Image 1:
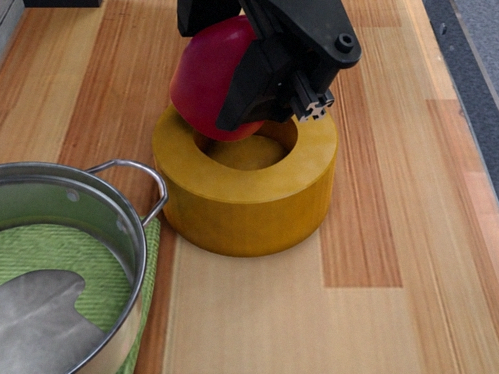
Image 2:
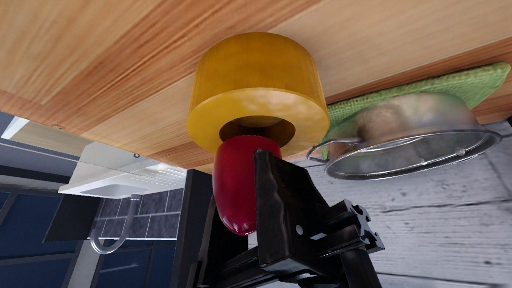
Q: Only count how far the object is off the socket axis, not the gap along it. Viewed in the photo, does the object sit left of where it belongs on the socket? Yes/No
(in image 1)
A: Yes
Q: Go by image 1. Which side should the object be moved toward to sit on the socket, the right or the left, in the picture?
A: right
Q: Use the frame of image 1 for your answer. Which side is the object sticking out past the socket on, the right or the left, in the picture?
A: left
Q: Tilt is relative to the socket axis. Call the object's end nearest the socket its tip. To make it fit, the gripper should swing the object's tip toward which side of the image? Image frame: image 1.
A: Right
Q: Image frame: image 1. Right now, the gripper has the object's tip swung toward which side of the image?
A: Left
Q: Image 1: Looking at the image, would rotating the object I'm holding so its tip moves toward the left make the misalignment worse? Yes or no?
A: Yes
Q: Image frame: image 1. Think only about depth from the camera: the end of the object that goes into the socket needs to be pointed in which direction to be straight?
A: Toward the camera
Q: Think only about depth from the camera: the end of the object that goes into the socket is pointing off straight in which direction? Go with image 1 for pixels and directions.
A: Away from the camera
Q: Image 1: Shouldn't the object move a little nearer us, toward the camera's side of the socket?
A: Yes
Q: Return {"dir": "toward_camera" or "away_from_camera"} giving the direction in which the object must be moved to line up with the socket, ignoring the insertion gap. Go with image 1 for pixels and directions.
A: {"dir": "toward_camera"}
